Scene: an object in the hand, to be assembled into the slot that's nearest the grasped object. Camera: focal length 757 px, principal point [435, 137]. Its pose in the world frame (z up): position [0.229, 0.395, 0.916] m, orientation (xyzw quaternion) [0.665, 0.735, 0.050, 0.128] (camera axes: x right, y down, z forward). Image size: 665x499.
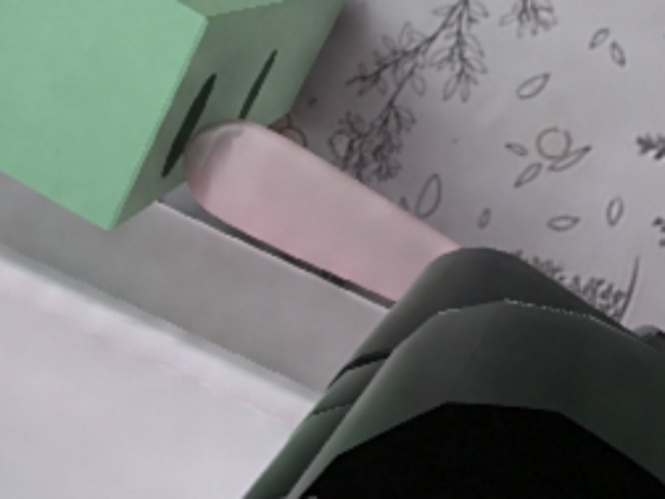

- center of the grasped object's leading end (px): [186, 144]
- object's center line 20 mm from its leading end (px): [309, 207]
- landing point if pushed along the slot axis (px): [179, 140]
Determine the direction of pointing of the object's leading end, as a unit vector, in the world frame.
[-0.39, -0.92, 0.06]
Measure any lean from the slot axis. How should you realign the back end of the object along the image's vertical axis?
Tilt it down
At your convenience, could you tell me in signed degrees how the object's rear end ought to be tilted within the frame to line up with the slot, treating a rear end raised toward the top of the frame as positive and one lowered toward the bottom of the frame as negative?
-2.2°
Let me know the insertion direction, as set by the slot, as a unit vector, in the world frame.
[-0.41, -0.91, 0.00]
